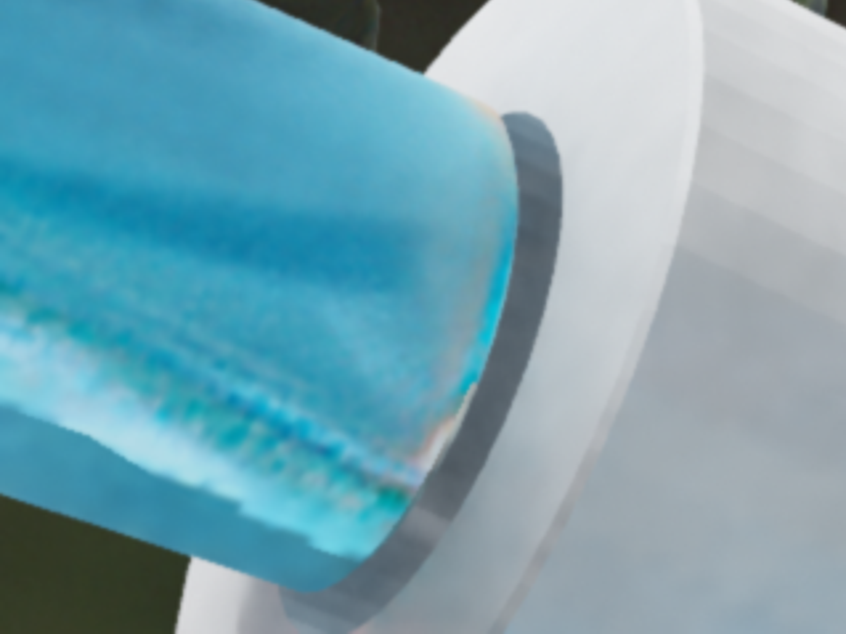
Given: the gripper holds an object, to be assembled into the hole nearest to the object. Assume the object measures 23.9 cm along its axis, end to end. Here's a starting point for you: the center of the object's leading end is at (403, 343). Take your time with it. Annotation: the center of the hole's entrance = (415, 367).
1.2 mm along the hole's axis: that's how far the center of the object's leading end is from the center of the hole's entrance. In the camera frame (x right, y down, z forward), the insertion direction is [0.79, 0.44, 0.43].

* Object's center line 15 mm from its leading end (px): (210, 272)
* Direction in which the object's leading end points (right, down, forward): [0.80, 0.39, 0.45]
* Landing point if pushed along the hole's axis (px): (417, 349)
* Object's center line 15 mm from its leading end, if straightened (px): (214, 260)
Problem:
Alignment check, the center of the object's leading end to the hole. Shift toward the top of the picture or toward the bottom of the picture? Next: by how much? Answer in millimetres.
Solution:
1.2 mm down
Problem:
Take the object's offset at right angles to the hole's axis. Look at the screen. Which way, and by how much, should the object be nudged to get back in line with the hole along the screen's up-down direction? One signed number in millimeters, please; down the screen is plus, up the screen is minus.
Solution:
+1.2 mm
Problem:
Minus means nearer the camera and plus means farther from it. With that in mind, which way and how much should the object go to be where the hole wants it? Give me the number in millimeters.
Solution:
-1.1 mm
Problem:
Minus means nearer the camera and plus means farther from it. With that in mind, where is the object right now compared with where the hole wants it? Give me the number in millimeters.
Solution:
+1.1 mm
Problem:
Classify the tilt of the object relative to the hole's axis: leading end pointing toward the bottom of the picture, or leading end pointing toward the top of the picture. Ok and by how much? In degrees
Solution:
3 degrees up
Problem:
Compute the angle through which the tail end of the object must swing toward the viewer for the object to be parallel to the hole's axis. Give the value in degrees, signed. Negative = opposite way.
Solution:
-1
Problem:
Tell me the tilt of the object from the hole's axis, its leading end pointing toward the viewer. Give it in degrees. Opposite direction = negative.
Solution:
-1
